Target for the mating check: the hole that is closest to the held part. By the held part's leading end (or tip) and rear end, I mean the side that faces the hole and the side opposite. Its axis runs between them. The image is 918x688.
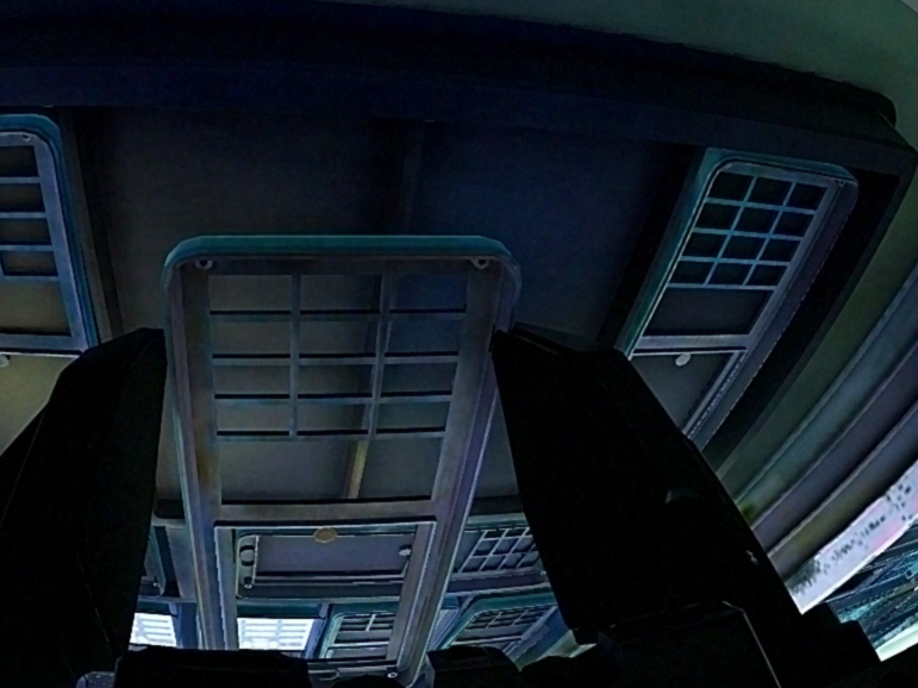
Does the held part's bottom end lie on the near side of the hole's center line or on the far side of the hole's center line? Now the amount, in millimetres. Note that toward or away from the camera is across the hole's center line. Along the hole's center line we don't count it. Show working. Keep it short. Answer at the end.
Leading end at (325, 522), hole at (245, 375)
Gap along the axis ≈ 34.9 mm
Pushed straight in, it lands at (315, 396)
Its miss has a component of 23.8 px to the far side
Scale that way ≈ 2.78 px/mm
Offset = 23.8 / 2.78 = 8.6 mm
Final answer: 8.6 mm to the far side
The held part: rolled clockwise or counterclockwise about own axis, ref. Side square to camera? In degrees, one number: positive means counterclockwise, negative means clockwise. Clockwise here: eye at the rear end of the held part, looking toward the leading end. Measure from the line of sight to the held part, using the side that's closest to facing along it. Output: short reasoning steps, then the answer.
Across its leading end, its midline runs from (193, 522) to (452, 516)
Square to the camera, that would run from (195, 532) to (454, 506)
So it's rolled about 6° clockwise
Final answer: -6
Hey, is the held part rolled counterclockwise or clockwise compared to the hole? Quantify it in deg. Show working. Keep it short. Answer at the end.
Across its leading end, its midline runs from (193, 522) to (452, 516)
Matched to the hole, that would run from (193, 521) to (452, 517)
So it's rolled about 1° counterclockwise
Final answer: 1° counterclockwise
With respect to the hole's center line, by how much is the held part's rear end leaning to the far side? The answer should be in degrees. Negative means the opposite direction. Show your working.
If it were straight, the held part would be seen about 61° from end-on
It's seen about 48° from end-on
Its rear end leans 61 - 48 = 13° to the near side, so its leading end points to the far side
Final answer: -13
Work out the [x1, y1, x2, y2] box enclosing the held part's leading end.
[166, 232, 510, 672]
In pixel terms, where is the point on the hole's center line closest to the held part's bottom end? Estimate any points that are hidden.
(242, 504)
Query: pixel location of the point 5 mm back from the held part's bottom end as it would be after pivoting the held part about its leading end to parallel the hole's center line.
(326, 543)
